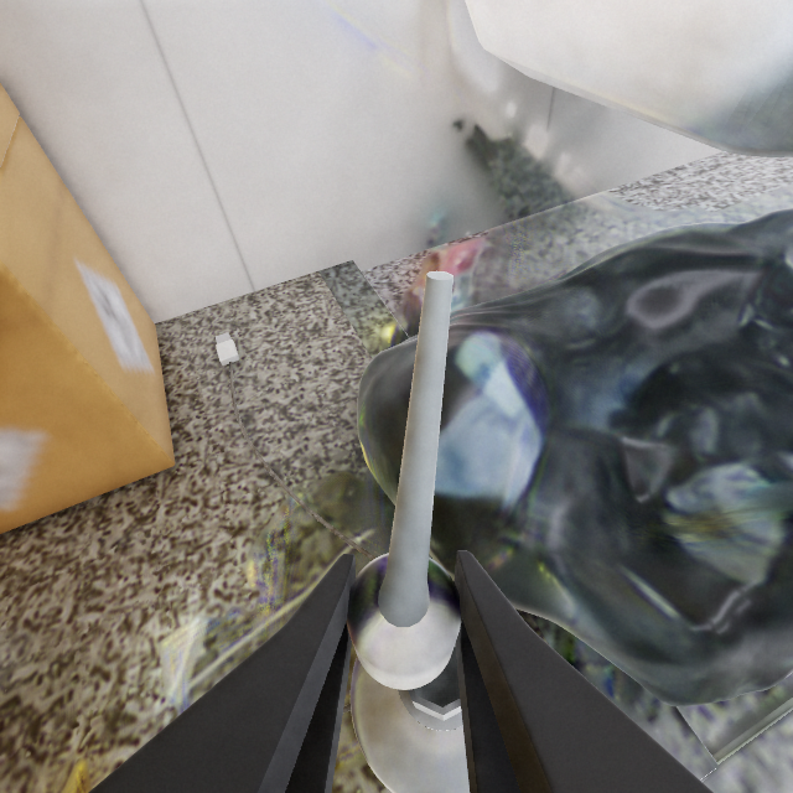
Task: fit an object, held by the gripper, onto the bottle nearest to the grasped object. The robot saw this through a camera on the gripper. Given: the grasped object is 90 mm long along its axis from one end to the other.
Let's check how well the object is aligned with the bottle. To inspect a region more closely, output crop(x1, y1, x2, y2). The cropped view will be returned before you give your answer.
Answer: crop(260, 450, 550, 740)
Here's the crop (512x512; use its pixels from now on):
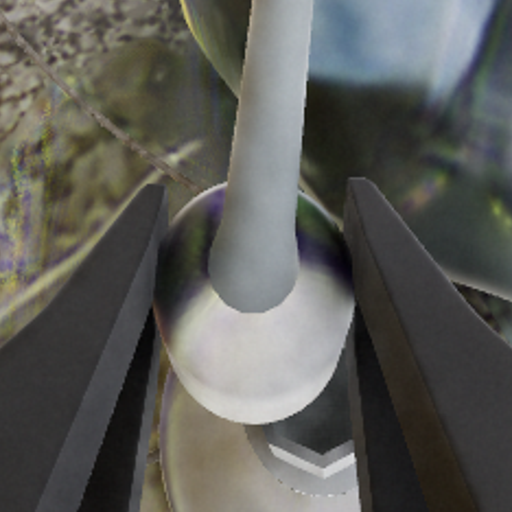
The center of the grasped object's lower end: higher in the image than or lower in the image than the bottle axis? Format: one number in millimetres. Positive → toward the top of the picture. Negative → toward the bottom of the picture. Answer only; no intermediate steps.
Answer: 6.8
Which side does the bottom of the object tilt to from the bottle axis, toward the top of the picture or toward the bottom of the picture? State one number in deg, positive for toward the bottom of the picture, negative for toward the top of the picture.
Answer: 1
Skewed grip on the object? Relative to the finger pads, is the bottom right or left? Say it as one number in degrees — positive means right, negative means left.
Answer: 1
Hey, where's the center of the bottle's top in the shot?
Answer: (317, 381)
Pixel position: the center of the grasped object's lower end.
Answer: (253, 317)
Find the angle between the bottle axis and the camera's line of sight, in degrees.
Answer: 9
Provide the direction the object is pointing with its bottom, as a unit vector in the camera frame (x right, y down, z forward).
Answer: [0.01, 0.66, 0.75]
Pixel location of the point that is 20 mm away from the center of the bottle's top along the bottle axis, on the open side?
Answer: (316, 349)
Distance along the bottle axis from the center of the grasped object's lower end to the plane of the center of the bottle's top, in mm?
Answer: Hard to tell when looking along the axis: about 3 to 17 mm. A side view would settle it.
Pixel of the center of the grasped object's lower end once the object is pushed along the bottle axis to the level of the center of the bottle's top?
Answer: (256, 328)
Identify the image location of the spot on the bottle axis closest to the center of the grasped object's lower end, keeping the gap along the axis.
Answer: (317, 372)
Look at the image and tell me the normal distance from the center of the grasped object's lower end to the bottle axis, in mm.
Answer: 10.8
